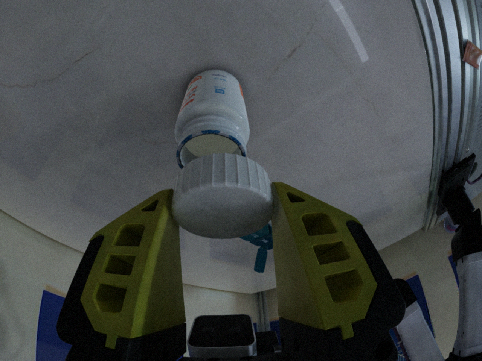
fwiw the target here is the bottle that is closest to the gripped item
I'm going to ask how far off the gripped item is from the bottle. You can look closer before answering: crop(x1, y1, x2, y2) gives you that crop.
crop(130, 70, 280, 220)
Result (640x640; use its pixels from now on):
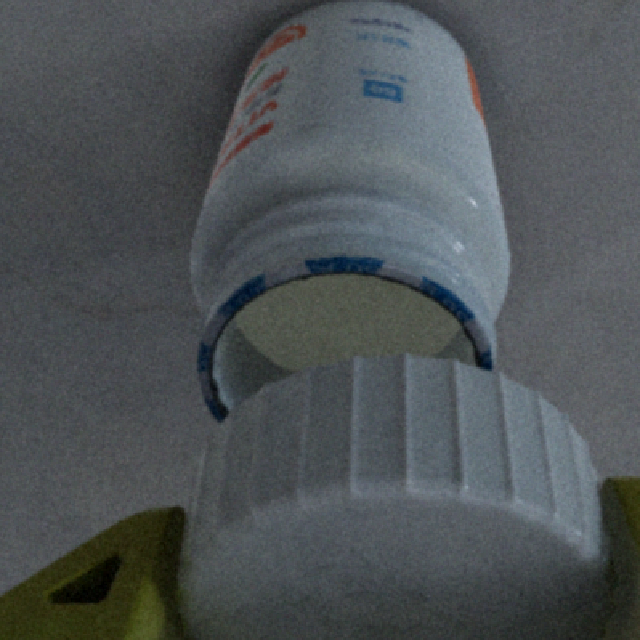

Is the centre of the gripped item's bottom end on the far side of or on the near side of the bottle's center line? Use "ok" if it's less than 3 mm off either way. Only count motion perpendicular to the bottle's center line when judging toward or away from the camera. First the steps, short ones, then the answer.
Leading end at x=395, y=505, bottle at x=344, y=383
Gap along the axis ≈ 19.1 mm
Pushed straight on, it lands at x=392, y=378
Its miss has a component of 4.8 px to the near side
Scale that way ≈ 6.13 px/mm
Offset = 4.8 / 6.13 = 0.8 mm
Answer: ok

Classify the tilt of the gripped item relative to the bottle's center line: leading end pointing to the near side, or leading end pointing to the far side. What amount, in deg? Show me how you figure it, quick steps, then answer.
Leading end at x=395, y=505
10 mm back along its center line: x=396, y=585
If it were straight, that would be at x=397, y=585
The difference has a component of 0.7 px to the near side
At about 5.68 px/mm, that's 0.7 / 5.68 = 0.1 mm
Its tail end leans asin(0.1 / 10) = 1° that way, so its leading end points to the far side
Answer: far side, 1 deg

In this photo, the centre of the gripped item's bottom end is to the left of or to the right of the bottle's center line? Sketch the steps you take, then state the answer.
Leading end at x=395, y=505, bottle at x=344, y=383
Gap along the axis ≈ 19.1 mm
Pushed straight on, it lands at x=392, y=378
Its miss has a component of 47.9 px right
Scale that way ≈ 8.44 px/mm
Offset = 47.9 / 8.44 = 5.7 mm
Answer: right
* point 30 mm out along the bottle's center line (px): x=338, y=598
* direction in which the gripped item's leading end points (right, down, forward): [-0.07, -0.75, 0.66]
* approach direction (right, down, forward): [-0.08, -0.76, 0.65]
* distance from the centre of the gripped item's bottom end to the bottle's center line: 5.7 mm
